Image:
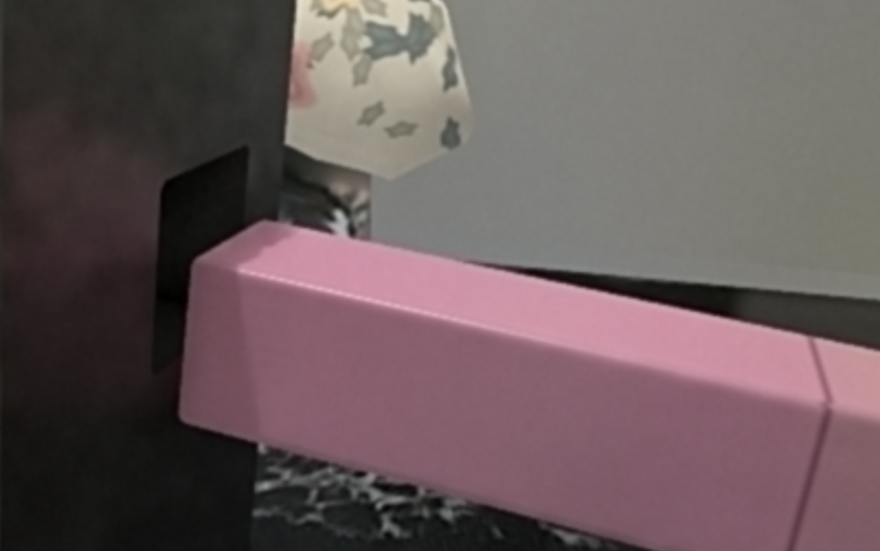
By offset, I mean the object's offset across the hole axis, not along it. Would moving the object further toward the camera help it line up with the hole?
Yes
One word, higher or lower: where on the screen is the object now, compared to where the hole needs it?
lower
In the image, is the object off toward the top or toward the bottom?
Bottom
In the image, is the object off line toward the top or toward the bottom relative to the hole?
Toward the bottom
